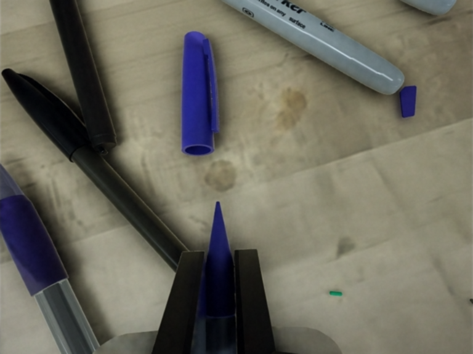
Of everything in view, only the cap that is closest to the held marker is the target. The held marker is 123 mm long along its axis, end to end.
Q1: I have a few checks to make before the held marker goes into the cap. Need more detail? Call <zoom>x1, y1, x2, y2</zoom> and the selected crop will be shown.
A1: <zoom>120, 90, 370, 340</zoom>
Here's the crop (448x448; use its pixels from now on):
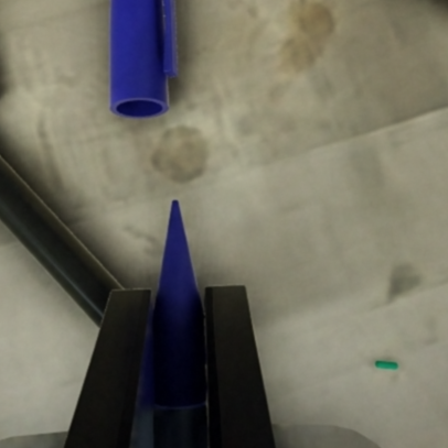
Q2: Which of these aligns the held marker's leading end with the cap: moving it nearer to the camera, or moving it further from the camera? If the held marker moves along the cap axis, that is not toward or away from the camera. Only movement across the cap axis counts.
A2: further
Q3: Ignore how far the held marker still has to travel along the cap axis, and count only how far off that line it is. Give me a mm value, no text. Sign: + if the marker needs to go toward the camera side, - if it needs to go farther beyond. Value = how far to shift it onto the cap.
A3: -9
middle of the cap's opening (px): [139, 108]
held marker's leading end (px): [175, 200]
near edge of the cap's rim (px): [138, 100]
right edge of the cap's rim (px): [162, 108]
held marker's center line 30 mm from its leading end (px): [180, 386]
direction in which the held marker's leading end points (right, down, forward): [-0.05, -0.97, 0.25]
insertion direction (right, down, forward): [-0.06, -0.96, 0.26]
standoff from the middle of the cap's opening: 21 mm
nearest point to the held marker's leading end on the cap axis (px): [142, 210]
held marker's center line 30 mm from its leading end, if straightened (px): [183, 386]
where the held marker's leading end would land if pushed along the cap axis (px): [170, 89]
